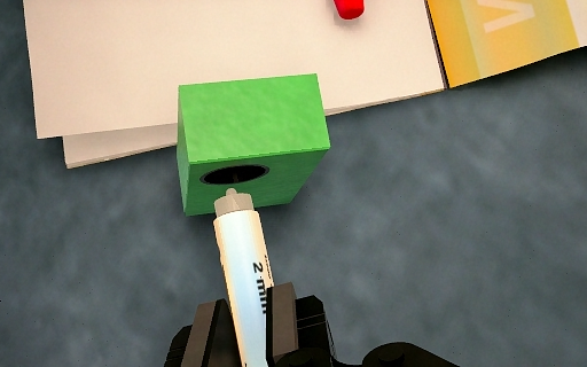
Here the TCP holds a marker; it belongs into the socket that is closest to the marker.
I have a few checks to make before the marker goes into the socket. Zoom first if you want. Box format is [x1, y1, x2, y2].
[130, 140, 340, 350]
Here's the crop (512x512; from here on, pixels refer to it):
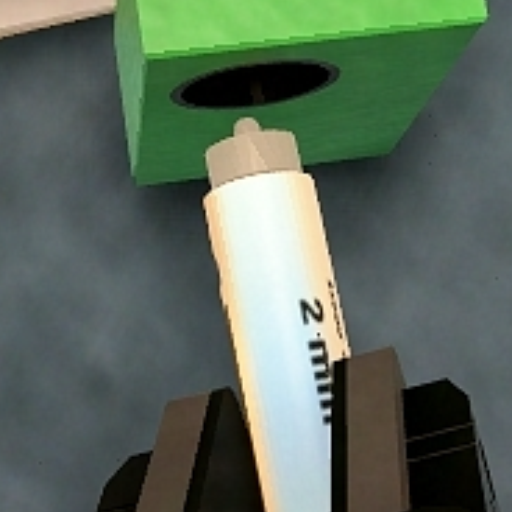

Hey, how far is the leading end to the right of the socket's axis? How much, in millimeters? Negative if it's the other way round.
-1.9

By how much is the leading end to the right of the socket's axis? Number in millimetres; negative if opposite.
-1.9

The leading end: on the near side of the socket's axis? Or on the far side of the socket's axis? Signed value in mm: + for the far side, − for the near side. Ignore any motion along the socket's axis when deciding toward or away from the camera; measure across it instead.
0.3

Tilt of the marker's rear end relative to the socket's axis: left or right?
right

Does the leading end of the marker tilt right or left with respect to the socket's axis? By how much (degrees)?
3° left

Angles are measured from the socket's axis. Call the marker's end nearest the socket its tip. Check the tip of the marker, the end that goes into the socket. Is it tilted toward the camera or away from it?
Away from it

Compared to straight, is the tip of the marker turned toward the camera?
No

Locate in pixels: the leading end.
[244, 118]

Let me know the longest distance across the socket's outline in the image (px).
150

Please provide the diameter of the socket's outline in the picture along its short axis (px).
39

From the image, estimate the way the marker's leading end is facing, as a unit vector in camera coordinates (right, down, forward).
[-0.21, -0.93, 0.29]

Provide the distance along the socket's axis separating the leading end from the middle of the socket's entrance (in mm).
3.7

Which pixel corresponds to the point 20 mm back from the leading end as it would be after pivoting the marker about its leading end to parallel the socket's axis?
[269, 282]

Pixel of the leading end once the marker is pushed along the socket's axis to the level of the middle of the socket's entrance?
[240, 88]
